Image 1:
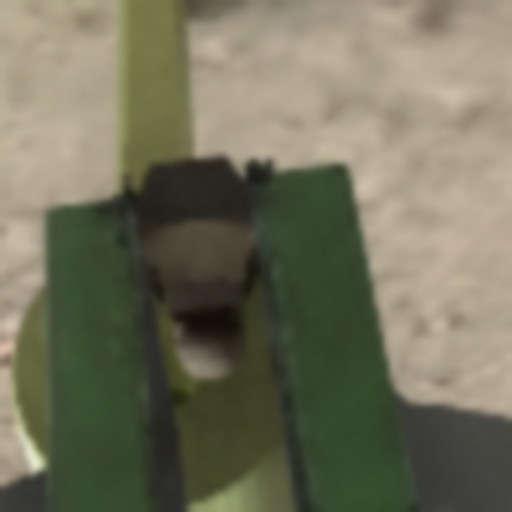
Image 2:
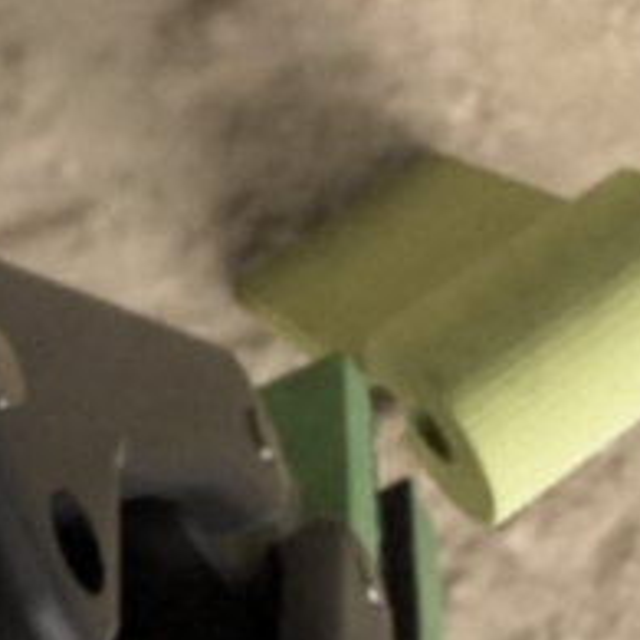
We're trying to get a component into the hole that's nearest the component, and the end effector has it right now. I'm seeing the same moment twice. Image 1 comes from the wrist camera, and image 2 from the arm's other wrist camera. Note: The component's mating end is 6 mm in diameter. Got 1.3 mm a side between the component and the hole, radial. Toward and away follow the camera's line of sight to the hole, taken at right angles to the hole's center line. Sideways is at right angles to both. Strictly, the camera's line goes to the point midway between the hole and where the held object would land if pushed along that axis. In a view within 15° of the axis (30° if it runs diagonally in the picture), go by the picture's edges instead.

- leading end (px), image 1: [210, 345]
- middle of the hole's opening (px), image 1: [152, 363]
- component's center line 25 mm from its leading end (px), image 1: [195, 218]
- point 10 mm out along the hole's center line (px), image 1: [143, 310]
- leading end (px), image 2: [392, 406]
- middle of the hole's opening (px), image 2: [428, 431]
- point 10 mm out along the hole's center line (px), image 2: [355, 482]
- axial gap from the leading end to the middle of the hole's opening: 2.5 mm
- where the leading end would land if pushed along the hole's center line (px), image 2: [410, 393]
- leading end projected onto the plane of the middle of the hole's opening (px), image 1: [211, 358]
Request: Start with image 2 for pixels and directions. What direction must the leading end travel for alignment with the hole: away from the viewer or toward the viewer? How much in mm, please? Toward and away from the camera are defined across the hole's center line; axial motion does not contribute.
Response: away, 2.3 mm
